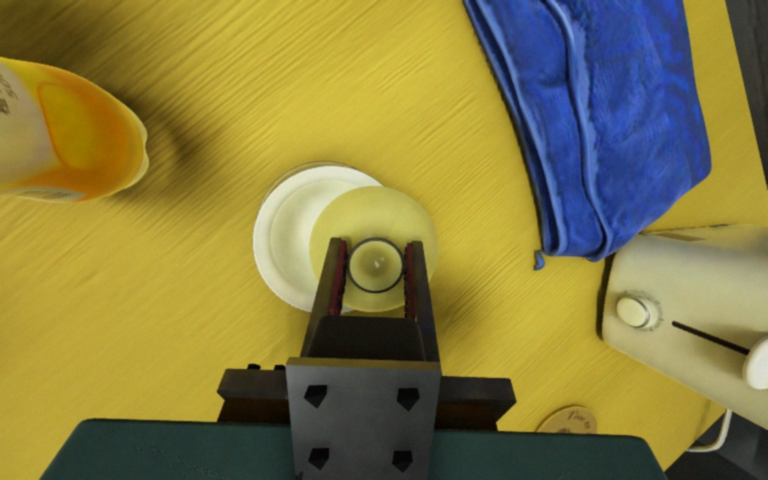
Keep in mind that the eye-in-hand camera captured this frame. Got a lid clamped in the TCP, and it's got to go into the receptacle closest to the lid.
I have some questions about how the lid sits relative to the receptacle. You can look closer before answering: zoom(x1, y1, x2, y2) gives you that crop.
zoom(140, 0, 500, 360)
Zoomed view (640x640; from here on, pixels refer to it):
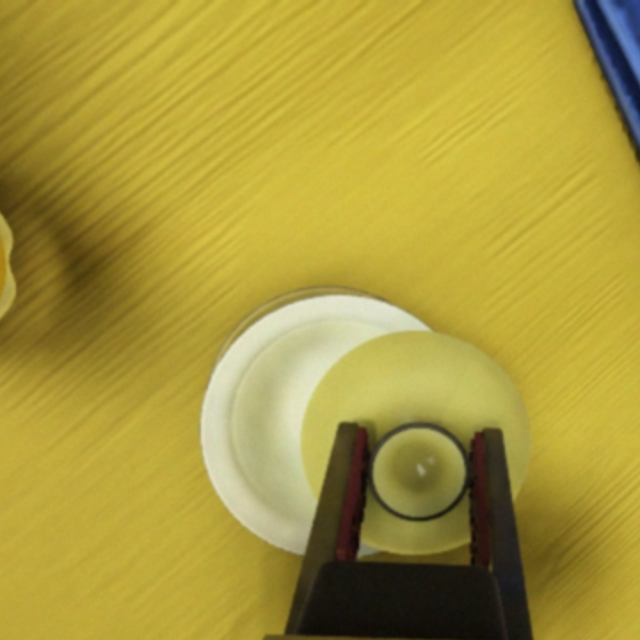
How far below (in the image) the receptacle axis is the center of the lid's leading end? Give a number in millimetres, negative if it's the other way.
3.6
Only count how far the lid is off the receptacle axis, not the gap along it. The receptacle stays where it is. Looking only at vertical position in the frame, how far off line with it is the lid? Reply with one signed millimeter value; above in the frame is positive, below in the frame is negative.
-3.6 mm
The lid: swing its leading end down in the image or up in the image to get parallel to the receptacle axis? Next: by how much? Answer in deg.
1 degree up
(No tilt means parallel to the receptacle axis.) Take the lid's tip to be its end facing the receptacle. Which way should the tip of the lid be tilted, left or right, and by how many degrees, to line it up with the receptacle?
Left, 12 degrees
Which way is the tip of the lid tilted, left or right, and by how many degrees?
Right, 12 degrees
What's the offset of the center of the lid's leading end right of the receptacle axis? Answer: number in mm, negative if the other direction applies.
21.8
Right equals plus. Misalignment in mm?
21.8 mm
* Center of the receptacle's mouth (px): (346, 433)
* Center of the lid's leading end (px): (416, 446)
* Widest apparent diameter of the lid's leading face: 229 px
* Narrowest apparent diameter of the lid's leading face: 221 px
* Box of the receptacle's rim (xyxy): [206, 300, 469, 553]
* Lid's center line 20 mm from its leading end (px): (418, 462)
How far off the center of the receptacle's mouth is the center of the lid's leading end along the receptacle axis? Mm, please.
Unclear from nearly end-on: probably 0 to 12 mm. A side view would settle it.
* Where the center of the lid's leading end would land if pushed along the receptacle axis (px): (410, 439)
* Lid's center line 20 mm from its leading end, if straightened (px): (432, 463)
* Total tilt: 12 degrees
